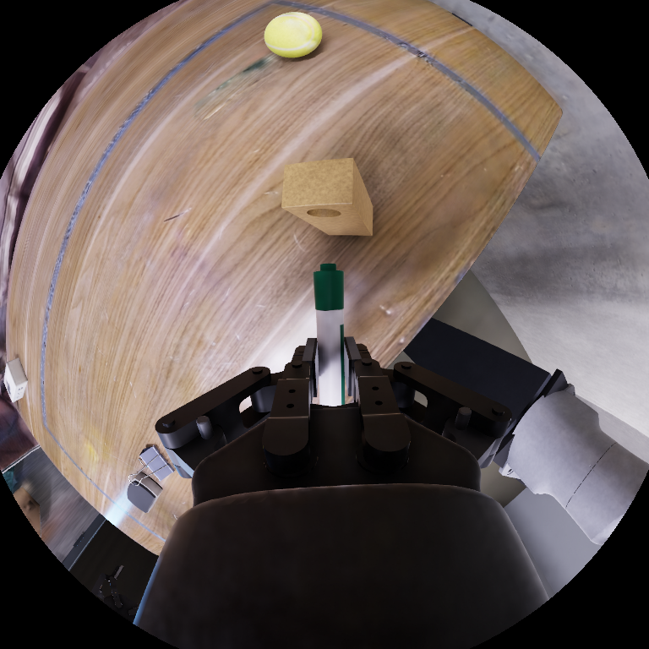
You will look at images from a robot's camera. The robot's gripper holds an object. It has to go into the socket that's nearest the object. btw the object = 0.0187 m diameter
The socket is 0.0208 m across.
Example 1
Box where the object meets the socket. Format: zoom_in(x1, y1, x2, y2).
zoom_in(200, 170, 430, 400)
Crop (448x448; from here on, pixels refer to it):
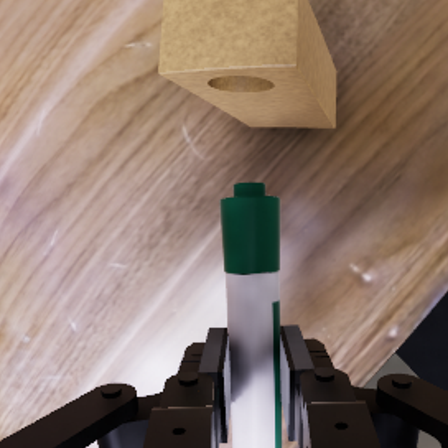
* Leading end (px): [249, 183]
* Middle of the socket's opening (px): [241, 84]
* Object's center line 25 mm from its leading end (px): [251, 264]
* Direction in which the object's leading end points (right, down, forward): [-0.03, -0.99, -0.13]
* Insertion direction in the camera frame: [0.04, -0.98, -0.20]
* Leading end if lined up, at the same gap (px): [237, 183]
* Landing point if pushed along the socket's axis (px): [252, 85]
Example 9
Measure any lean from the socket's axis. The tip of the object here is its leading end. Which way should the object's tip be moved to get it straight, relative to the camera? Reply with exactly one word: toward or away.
toward
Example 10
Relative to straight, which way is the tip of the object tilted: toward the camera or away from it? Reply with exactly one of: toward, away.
away
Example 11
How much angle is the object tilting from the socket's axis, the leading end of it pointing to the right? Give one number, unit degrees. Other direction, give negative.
-4
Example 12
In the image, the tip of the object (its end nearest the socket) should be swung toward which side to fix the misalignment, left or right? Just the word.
right
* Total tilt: 6°
